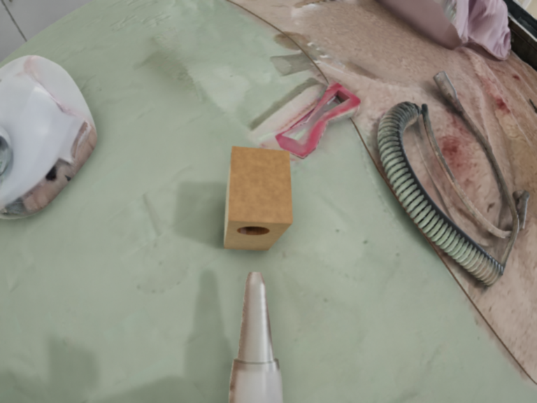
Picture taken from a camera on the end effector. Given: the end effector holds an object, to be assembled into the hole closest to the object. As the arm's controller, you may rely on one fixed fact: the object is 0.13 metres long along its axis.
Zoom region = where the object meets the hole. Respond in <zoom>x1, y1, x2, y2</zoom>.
<zoom>170, 210, 360, 400</zoom>
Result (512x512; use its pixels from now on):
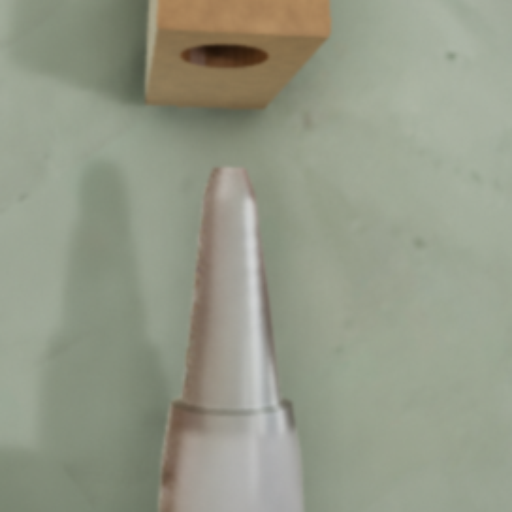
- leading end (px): [229, 168]
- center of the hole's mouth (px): [224, 56]
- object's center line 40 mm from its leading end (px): [229, 433]
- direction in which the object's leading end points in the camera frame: [-0.01, -0.93, 0.37]
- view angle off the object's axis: 83°
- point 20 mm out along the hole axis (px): [224, 189]
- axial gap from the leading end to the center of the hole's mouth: 1.66 cm
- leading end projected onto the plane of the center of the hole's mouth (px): [229, 61]
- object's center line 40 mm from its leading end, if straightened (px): [230, 434]

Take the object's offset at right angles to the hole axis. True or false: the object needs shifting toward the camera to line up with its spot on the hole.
True

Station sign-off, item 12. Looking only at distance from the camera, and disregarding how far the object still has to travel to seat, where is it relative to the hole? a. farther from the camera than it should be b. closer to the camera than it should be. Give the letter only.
a
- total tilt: 1°
